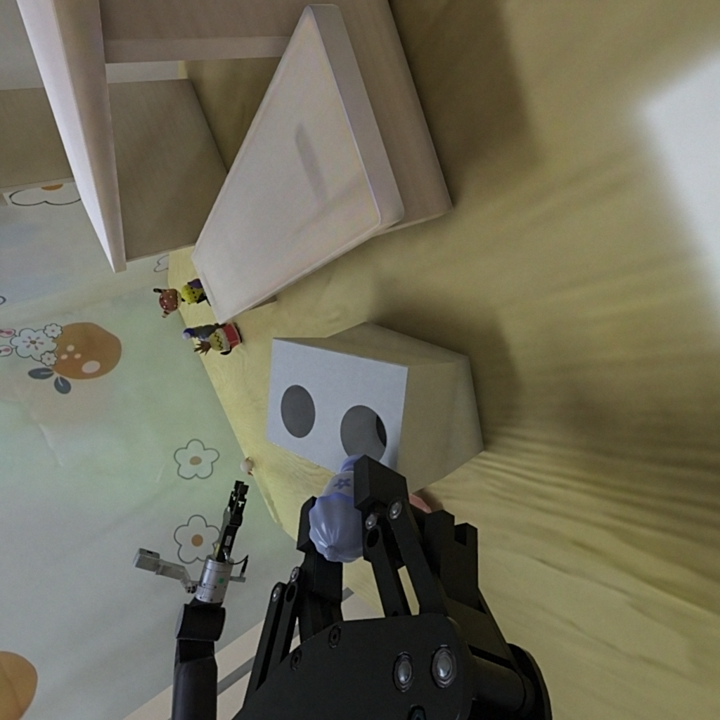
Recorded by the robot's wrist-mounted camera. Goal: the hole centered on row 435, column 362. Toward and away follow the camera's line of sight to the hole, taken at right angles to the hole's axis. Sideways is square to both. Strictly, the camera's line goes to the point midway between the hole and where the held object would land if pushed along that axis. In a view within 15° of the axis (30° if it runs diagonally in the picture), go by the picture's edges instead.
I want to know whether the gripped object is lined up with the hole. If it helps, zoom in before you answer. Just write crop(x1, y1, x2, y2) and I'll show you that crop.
crop(240, 300, 500, 560)
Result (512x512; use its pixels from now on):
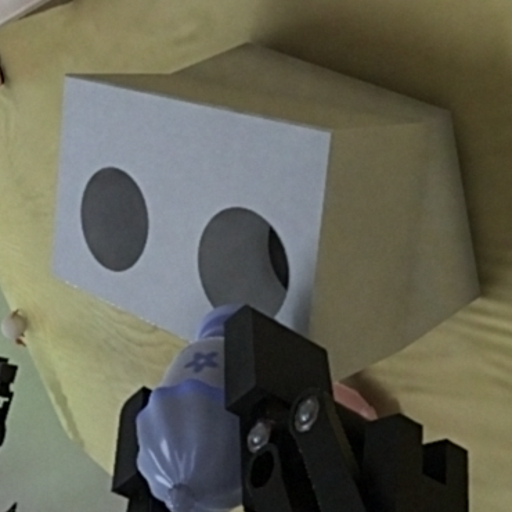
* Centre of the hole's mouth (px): (241,267)
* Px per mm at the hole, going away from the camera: 3.4
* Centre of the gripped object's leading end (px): (245,345)
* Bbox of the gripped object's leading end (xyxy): [197, 302, 294, 387]
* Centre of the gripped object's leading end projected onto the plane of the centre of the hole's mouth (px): (281,332)
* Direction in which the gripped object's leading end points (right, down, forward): [0.26, -0.35, 0.90]
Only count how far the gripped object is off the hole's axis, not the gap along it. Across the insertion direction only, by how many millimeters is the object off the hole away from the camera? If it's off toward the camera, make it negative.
-5.8 mm
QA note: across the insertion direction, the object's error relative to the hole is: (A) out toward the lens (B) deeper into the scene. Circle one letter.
A
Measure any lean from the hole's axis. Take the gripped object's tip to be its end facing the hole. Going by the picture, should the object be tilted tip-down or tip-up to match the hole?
tip-down
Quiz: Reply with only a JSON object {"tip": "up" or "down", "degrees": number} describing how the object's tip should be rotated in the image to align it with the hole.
{"tip": "down", "degrees": 26}
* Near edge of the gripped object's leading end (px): (285,327)
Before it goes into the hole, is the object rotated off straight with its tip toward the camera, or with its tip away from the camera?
It's rotated with its tip away from the camera.
